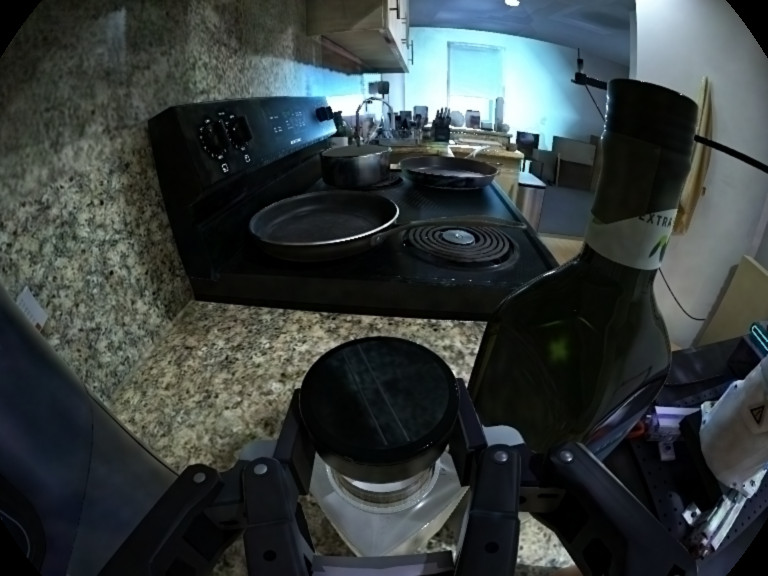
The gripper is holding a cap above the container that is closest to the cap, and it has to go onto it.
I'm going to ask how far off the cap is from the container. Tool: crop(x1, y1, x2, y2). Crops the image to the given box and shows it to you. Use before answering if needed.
crop(280, 350, 490, 560)
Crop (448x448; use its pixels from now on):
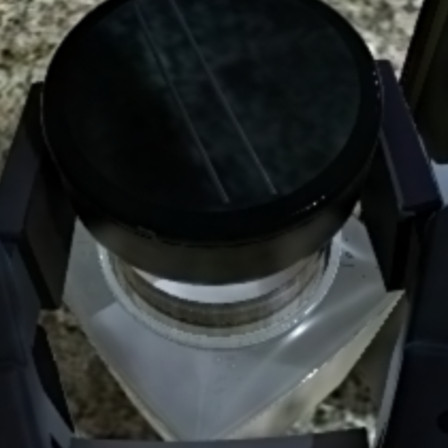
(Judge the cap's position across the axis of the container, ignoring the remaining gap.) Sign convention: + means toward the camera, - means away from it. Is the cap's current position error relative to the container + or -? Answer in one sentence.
The error is +.
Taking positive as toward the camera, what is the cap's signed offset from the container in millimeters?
+1 mm
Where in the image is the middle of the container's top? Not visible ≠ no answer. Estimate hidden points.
(218, 202)
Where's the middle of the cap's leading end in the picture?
(213, 146)
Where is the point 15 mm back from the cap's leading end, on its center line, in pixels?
(211, 97)
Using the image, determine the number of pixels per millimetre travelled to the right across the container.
4.8
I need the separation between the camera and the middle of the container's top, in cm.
14.2 cm
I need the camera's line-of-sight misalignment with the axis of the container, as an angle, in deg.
27°
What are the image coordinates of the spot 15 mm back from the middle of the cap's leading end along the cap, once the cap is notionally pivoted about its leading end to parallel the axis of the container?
(211, 98)
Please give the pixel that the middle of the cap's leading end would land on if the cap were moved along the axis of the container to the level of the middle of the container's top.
(217, 205)
